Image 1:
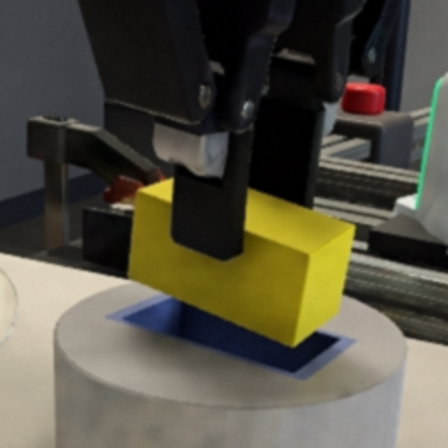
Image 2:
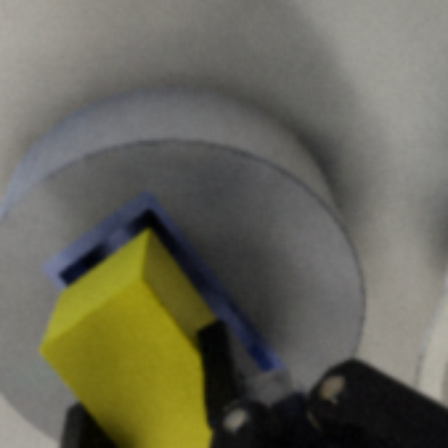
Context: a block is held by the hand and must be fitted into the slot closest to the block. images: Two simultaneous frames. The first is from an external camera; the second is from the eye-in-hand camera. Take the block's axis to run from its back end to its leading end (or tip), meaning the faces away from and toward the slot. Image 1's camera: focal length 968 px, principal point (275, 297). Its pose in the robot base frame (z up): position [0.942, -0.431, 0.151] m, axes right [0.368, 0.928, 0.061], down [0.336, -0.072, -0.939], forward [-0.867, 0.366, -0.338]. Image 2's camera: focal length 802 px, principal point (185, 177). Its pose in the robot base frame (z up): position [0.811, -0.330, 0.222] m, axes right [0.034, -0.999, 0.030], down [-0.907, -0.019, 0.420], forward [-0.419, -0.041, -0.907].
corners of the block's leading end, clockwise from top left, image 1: (125, 278), (185, 253), (344, 316), (291, 348)
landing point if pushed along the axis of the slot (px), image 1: (232, 329)
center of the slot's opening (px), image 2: (169, 322)

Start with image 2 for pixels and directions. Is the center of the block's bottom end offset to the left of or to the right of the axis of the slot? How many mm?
left, 0.2 mm
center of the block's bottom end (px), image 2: (169, 346)
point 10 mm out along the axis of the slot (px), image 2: (170, 344)
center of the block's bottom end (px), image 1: (234, 297)
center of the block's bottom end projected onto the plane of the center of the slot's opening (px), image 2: (169, 322)
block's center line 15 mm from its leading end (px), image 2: (168, 378)
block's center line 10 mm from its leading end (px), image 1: (238, 267)
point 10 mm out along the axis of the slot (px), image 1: (233, 298)
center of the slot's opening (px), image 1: (232, 329)
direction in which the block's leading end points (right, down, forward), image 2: [-0.01, -0.31, 0.95]

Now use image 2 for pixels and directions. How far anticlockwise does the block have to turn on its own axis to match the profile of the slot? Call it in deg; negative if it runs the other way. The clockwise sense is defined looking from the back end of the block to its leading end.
0.5

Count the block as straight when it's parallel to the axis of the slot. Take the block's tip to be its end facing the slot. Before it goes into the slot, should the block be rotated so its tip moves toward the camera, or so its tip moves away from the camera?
It should be rotated so its tip moves toward the camera.

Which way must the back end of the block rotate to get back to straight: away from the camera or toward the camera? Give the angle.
Away from the camera, 6.6°

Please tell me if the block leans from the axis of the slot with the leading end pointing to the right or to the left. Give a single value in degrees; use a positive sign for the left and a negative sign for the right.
-1.1

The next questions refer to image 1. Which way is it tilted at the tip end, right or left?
left

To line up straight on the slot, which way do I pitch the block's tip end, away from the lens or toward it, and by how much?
Toward the lens, 5.6°
